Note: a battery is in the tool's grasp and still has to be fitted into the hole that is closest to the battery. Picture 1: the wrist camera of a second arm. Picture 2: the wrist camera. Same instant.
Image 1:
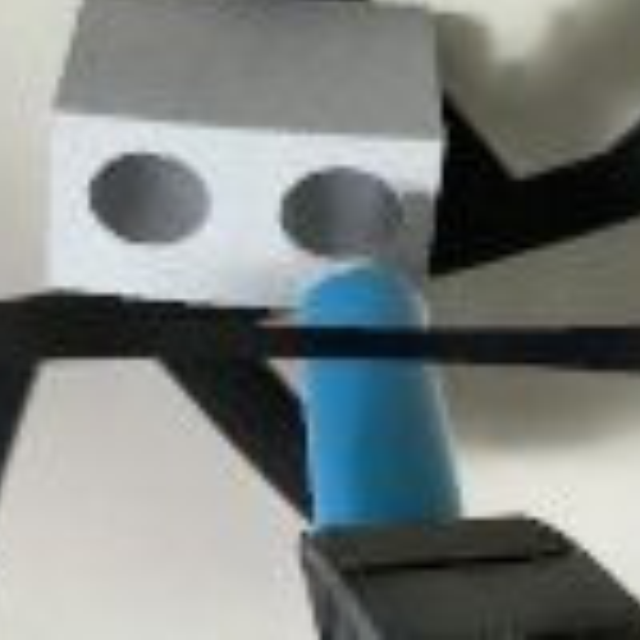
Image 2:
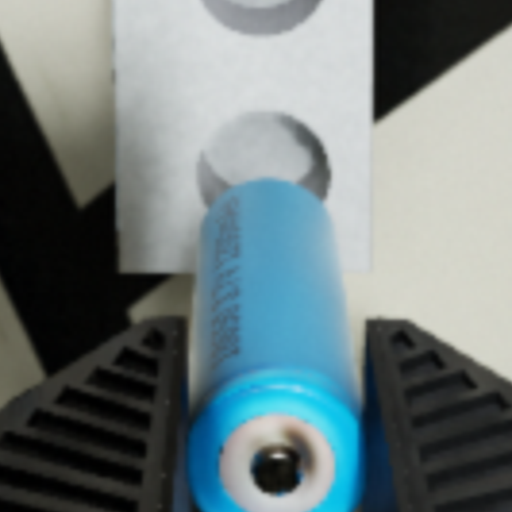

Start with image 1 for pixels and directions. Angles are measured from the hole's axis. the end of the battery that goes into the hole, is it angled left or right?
left

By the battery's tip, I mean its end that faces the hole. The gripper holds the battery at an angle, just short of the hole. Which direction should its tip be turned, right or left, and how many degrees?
Right, 3 degrees

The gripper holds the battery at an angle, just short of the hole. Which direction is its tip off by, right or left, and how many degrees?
Left, 3 degrees

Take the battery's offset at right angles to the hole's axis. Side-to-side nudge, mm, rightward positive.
-2.8 mm

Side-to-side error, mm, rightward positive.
2.8 mm

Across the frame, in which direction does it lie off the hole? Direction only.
right
